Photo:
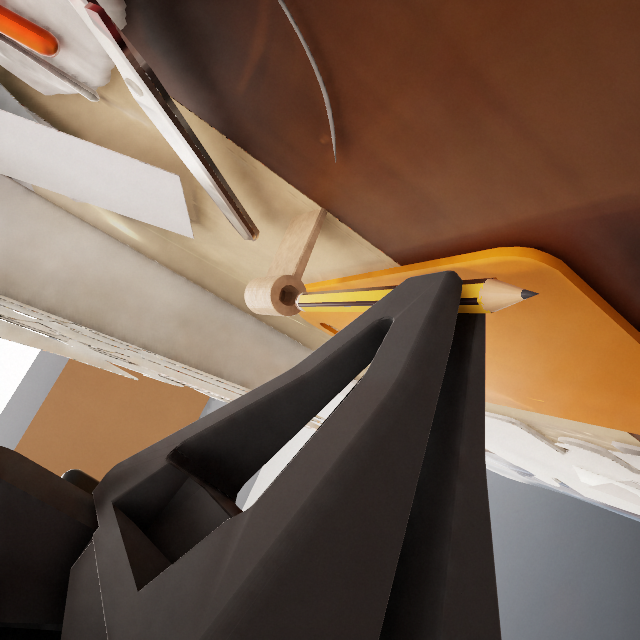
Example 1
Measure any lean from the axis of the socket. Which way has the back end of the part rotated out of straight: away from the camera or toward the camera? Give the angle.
Toward the camera, 4°
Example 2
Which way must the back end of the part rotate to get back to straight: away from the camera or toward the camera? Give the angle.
Away from the camera, 4°
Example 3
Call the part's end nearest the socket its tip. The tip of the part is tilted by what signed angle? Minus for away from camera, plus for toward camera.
-4°
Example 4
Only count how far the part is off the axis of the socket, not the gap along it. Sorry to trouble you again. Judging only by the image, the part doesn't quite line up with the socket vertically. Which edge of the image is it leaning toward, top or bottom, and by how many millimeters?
Bottom, 2 mm
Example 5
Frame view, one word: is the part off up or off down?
down
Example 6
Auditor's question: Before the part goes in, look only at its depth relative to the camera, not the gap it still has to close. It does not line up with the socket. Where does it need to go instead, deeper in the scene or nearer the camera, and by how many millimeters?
Nearer the camera, 1 mm
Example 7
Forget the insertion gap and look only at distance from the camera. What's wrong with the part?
Too far from the camera.
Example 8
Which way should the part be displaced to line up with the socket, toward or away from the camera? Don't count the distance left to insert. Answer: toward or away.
toward
